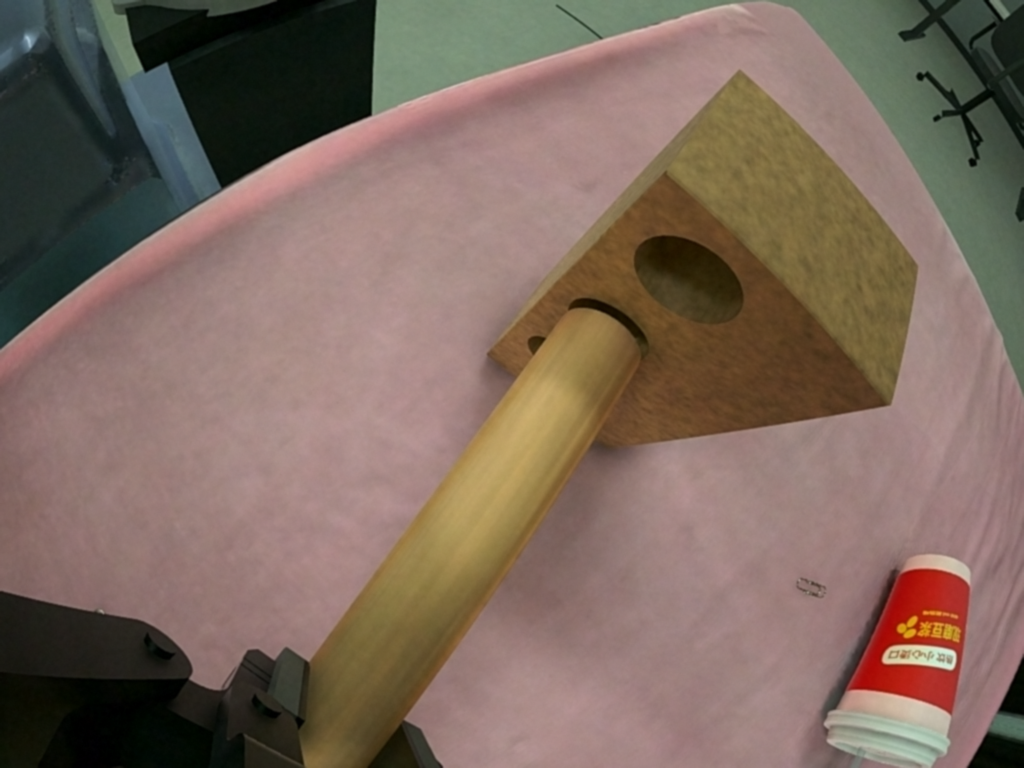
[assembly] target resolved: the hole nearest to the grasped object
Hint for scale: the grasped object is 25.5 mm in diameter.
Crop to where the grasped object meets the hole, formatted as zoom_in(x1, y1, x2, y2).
zoom_in(380, 300, 740, 660)
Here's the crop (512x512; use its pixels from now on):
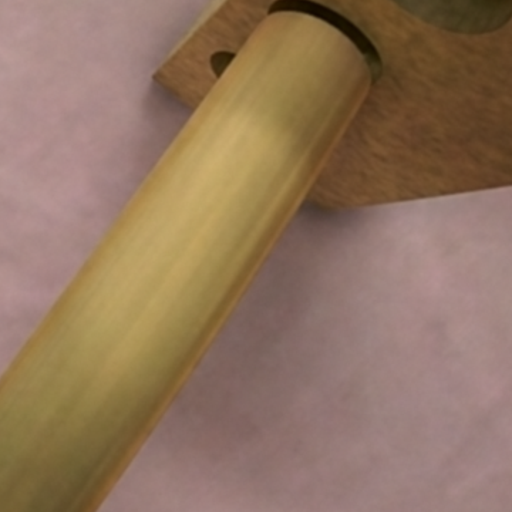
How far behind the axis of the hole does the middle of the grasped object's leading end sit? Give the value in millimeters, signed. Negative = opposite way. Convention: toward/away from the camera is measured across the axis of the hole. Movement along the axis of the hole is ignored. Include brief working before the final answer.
Leading end at (315, 55), hole at (324, 43)
Gap along the axis ≈ 3.2 mm
Pushed straight in, it lands at (323, 43)
Its miss has a component of 0.0 px away from the viewer
Scale that way ≈ 2.34 px/mm
Offset = 0.0 / 2.34 = 0.0 mm
=> 0.0
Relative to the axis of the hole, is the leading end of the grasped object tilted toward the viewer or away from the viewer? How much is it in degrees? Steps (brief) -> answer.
If it were straight, the grasped object would be seen about 63° from end-on
It's seen about 57° from end-on
Its tail end leans 63 - 57 = 6° toward the viewer, so its leading end points away from the viewer
=> Away, 6°
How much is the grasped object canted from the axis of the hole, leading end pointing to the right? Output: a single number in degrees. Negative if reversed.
0
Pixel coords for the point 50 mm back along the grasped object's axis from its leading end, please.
(176, 261)
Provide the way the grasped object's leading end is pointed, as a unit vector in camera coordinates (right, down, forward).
[0.55, -0.74, 0.38]
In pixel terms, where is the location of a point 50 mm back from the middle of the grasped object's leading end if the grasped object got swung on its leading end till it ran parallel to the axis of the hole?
(173, 265)
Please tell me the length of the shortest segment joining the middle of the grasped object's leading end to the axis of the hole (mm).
0.1 mm
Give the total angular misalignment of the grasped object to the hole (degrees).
5°
